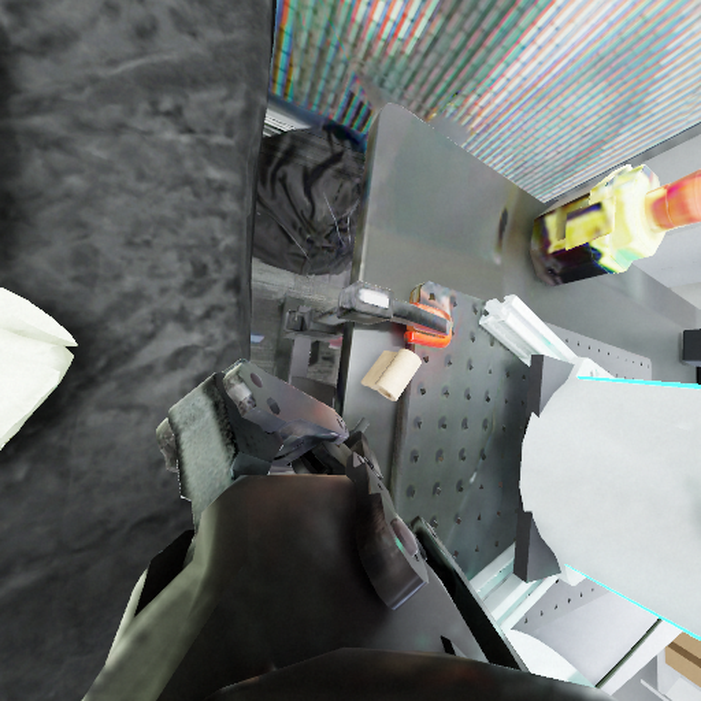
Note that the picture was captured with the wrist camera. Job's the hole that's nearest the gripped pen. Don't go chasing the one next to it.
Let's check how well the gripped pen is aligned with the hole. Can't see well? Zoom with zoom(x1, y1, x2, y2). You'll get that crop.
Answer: zoom(300, 340, 440, 480)
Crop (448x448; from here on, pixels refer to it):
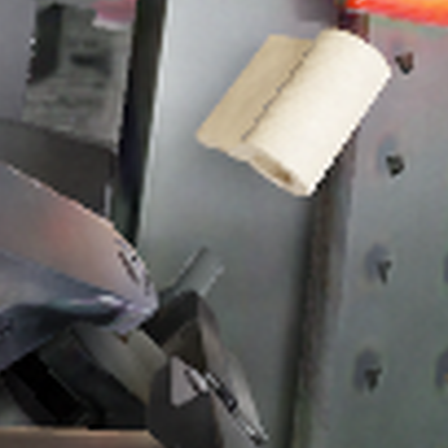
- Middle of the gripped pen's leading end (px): (212, 256)
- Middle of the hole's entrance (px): (272, 169)
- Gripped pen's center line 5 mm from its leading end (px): (197, 276)
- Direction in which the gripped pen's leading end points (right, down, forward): [0.60, -0.66, 0.45]
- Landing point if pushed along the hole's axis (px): (273, 170)
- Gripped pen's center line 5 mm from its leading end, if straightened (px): (197, 276)
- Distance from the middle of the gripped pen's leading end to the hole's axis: 0.3 mm
